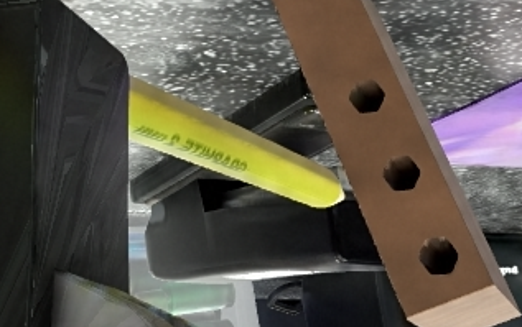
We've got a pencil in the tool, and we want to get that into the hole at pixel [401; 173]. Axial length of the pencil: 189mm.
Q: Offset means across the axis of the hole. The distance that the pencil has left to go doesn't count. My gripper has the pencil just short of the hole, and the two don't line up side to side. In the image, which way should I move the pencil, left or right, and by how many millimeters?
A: Right, 6 mm

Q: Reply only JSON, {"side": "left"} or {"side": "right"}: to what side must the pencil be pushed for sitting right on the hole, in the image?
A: {"side": "right"}

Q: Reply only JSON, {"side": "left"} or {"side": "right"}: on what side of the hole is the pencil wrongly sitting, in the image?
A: {"side": "left"}

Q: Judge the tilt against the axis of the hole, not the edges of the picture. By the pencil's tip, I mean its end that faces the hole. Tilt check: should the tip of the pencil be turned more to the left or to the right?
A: left

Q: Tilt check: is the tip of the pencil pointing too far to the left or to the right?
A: right

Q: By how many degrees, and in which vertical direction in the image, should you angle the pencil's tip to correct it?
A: 5° down

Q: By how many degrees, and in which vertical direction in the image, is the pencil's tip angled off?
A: 5° up

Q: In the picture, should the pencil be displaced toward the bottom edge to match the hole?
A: No
